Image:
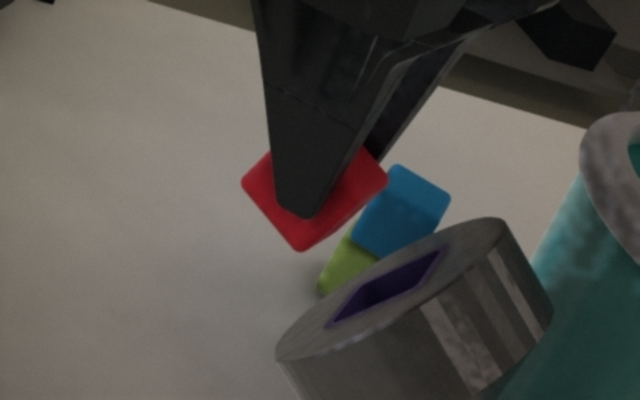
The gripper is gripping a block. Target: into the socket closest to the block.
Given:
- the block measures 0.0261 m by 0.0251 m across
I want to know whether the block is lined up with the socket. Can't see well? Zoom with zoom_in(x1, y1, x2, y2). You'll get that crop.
zoom_in(250, 140, 510, 400)
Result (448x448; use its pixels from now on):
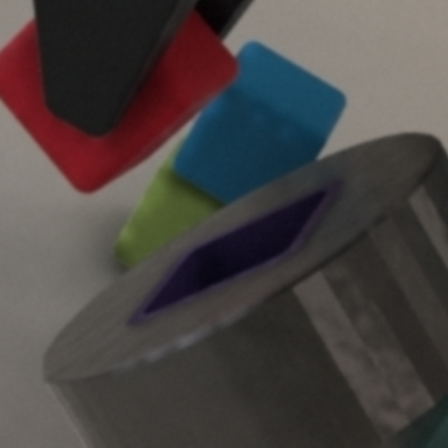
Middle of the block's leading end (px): (166, 135)
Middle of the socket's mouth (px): (236, 251)
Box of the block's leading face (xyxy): [81, 69, 248, 203]
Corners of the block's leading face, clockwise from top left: (81, 203), (191, 103), (248, 69), (143, 164)
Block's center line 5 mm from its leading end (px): (146, 111)
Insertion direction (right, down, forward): [0.51, 0.85, 0.13]
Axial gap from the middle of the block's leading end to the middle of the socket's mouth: 21.6 mm
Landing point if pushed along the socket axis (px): (235, 251)
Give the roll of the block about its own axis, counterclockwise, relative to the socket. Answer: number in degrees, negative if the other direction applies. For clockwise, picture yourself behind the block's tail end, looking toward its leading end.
1
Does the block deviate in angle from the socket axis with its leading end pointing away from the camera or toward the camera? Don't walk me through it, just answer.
Toward
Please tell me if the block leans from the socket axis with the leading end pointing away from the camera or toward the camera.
Toward
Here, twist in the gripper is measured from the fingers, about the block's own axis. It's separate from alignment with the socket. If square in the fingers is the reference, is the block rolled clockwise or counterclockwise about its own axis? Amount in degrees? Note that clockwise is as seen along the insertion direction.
1° counterclockwise
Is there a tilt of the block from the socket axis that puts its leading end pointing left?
No
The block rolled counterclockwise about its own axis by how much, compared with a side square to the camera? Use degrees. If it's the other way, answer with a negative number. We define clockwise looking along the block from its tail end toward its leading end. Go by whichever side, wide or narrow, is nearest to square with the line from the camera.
-26
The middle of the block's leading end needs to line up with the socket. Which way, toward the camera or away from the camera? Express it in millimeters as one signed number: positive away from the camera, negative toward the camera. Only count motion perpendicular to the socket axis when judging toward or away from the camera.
-0.3
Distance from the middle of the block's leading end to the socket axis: 0.4 mm
